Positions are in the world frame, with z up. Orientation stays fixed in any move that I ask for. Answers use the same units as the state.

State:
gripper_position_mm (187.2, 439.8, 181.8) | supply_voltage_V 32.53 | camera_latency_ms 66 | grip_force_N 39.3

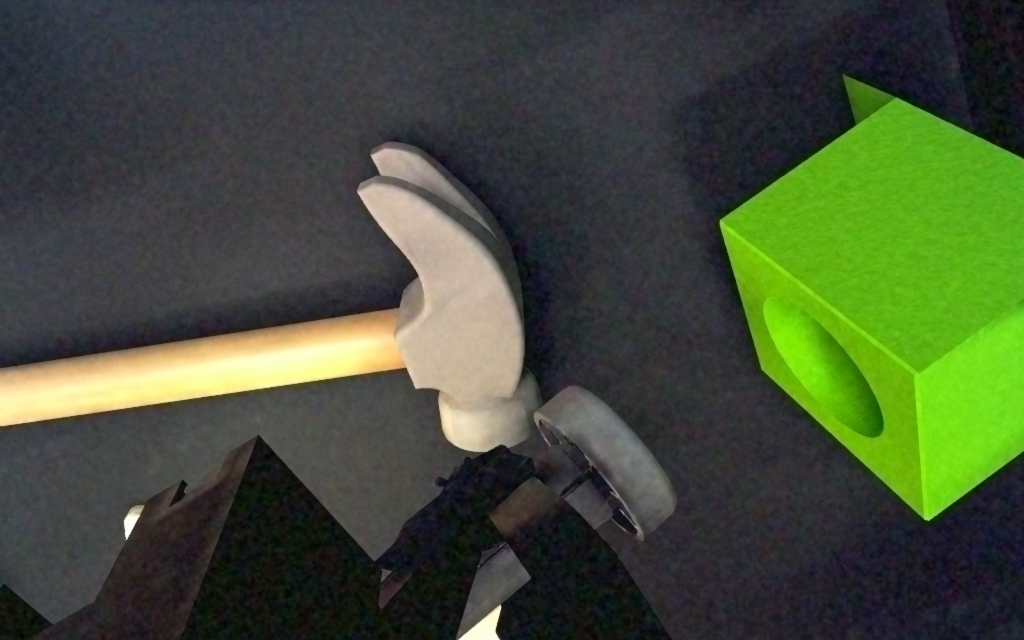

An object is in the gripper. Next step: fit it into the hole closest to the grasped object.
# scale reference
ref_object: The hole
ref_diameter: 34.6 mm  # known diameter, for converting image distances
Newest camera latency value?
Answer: 66 ms
